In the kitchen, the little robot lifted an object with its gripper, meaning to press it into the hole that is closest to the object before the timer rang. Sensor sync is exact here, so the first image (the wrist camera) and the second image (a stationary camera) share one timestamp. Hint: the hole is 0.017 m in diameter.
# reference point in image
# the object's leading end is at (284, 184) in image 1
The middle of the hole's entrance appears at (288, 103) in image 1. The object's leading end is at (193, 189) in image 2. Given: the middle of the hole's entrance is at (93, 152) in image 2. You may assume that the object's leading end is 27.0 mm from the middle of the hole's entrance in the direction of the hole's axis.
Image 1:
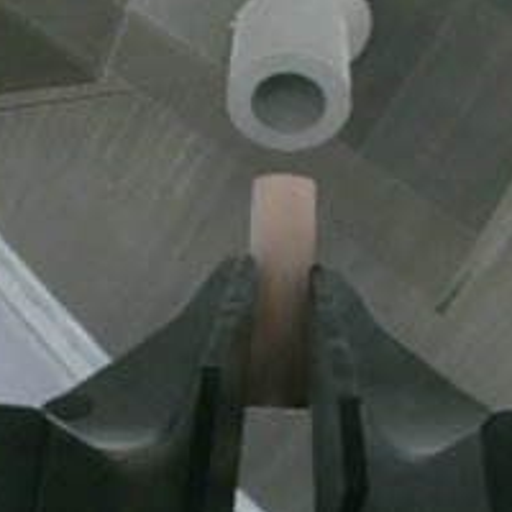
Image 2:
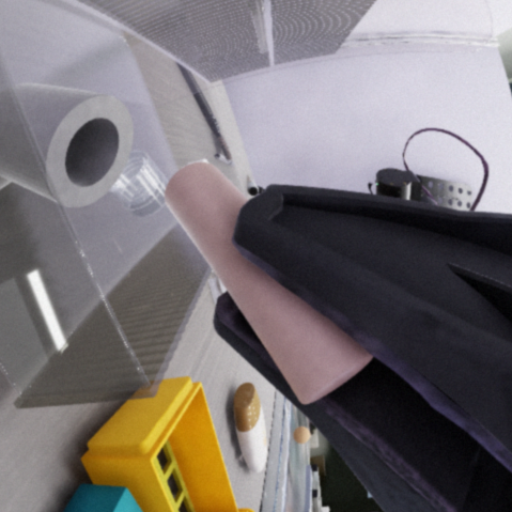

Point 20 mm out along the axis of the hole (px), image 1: (287, 161)
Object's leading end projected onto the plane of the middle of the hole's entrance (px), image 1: (286, 102)
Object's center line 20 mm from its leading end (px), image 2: (249, 256)
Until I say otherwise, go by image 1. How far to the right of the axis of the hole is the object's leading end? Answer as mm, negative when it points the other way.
0
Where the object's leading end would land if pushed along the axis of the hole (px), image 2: (94, 150)
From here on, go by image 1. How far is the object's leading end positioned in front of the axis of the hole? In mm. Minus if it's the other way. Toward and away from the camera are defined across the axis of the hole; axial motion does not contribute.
0
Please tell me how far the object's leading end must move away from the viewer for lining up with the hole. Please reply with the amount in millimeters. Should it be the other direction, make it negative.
0
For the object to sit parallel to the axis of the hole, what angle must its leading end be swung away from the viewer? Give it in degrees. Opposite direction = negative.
30
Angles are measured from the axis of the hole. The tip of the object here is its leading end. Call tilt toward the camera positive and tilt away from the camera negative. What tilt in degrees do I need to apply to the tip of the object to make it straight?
-30°
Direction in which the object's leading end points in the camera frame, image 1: [0.03, -0.96, 0.28]
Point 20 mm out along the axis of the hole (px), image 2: (163, 178)
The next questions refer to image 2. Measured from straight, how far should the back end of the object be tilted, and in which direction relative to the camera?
25°, away from the camera
